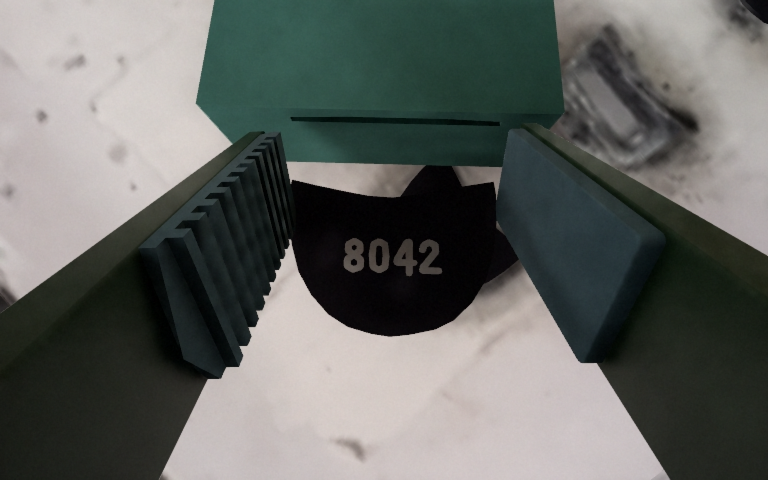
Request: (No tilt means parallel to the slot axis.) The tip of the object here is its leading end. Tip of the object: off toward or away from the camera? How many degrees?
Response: Toward, 9°
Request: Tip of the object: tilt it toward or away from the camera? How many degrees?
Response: Away, 9°
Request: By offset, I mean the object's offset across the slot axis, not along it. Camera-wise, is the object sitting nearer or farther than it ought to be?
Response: farther
